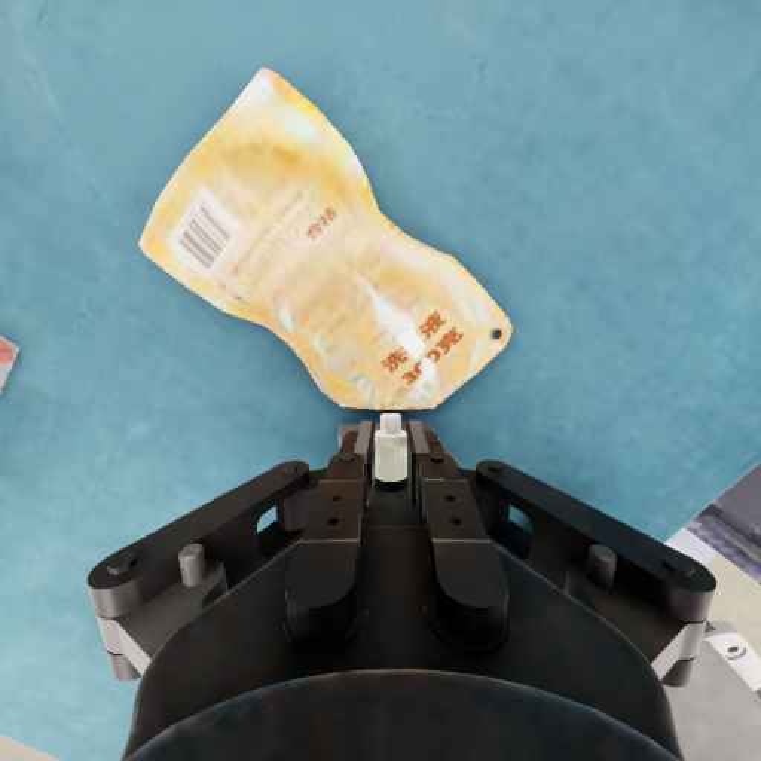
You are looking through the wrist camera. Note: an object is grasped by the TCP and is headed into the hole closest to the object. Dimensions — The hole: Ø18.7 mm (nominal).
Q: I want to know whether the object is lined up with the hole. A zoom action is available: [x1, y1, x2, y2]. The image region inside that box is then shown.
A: [320, 410, 470, 560]
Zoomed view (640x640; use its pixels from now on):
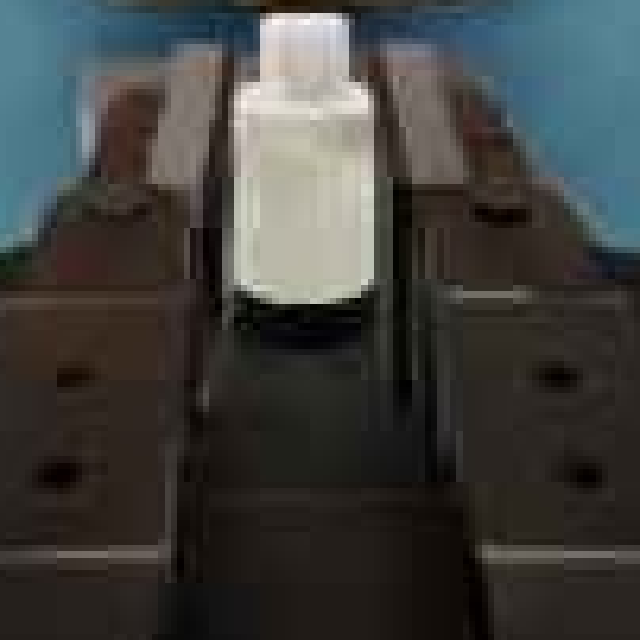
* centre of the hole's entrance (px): (298, 300)
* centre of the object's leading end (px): (302, 281)
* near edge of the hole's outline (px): (296, 353)
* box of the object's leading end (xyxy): [233, 258, 372, 307]
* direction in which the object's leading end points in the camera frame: [-0.01, 1.00, 0.06]
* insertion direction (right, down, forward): [-0.01, 0.96, 0.29]
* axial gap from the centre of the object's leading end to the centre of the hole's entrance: 3.7 mm
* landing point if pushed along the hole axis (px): (302, 311)
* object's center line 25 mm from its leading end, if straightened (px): (308, 64)
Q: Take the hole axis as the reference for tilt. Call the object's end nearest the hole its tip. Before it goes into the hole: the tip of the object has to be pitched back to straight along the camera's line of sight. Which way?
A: Away from the lens
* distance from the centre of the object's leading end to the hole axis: 2.1 mm
